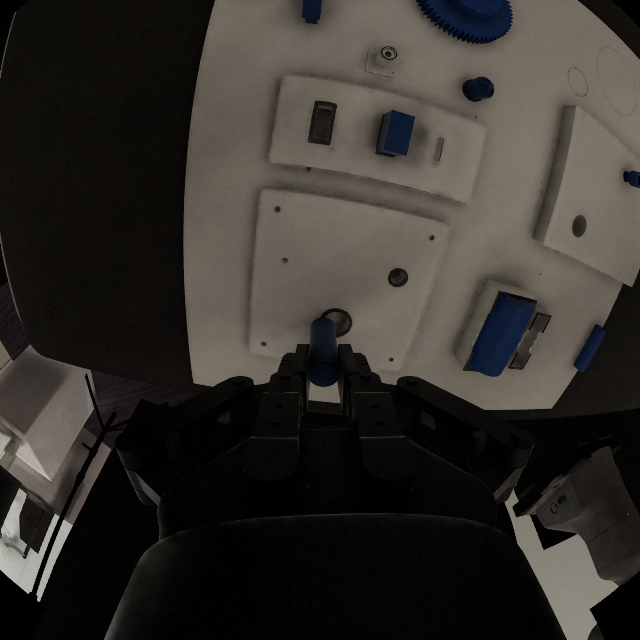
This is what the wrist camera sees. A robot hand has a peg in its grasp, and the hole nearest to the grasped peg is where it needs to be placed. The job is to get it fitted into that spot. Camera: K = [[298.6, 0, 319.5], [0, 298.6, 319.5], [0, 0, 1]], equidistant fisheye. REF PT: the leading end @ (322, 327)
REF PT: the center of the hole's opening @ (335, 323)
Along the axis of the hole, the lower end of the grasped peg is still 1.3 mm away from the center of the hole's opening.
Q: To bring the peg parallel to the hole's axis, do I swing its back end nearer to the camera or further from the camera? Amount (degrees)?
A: Further, 4 deg

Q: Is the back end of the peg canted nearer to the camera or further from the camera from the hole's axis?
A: Nearer

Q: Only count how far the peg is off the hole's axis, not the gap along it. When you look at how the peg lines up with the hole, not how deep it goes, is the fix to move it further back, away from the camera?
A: No

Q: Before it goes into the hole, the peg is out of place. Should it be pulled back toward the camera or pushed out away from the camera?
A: Pulled back

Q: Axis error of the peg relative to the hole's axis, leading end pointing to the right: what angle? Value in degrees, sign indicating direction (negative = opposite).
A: 0

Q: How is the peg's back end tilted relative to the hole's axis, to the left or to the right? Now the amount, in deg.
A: 0 deg

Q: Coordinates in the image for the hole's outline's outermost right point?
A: (348, 322)

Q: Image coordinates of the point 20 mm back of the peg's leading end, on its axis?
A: (323, 344)

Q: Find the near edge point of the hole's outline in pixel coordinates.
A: (334, 311)

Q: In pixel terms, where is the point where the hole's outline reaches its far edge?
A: (336, 334)

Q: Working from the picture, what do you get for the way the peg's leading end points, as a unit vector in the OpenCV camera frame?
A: [0.00, -0.45, 0.89]

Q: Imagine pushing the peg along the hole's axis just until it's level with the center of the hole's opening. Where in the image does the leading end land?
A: (322, 326)
